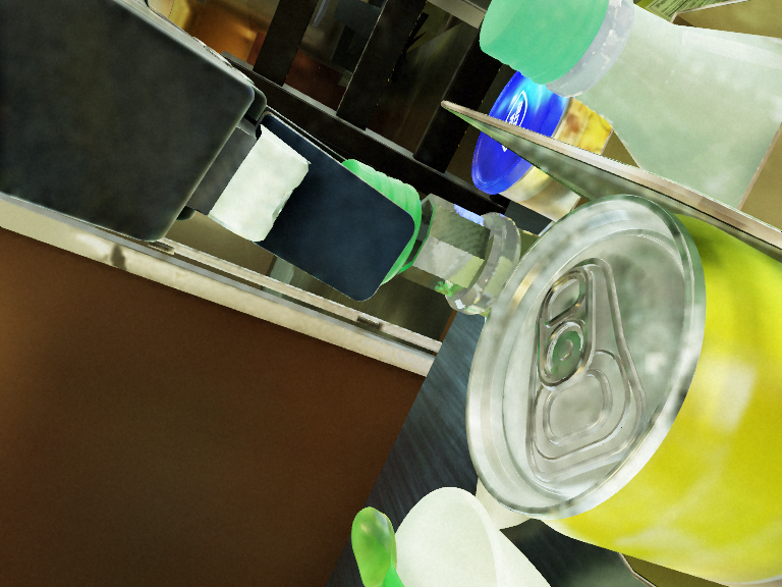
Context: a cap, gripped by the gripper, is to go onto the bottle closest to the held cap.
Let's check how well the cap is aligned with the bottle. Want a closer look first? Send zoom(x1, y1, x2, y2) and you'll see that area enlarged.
zoom(330, 160, 490, 320)
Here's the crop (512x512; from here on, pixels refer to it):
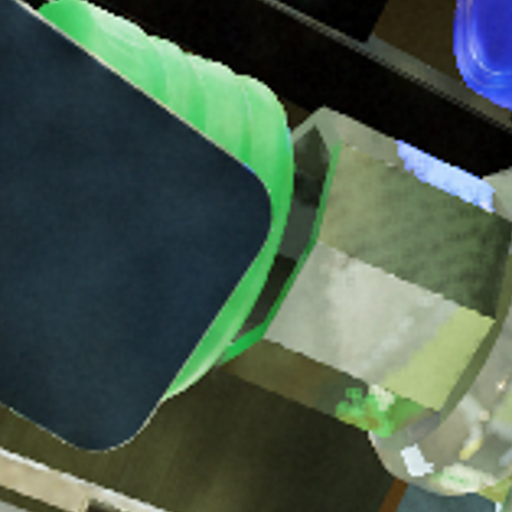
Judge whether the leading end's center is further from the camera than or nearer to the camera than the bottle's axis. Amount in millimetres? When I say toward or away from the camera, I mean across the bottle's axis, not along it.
Further, 2.4 mm
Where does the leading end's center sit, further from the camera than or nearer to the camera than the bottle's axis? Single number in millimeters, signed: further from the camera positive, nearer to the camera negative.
+2.4
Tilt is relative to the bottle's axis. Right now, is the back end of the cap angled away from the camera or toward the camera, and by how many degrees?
Toward the camera, 7 degrees
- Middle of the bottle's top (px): (269, 237)
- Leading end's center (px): (207, 253)
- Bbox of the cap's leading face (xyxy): [119, 94, 304, 414]
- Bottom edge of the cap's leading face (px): (137, 410)
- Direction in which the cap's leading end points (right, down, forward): [0.84, 0.34, 0.42]
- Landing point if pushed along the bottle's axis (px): (244, 270)
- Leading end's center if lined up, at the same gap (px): (231, 220)
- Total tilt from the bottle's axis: 7°
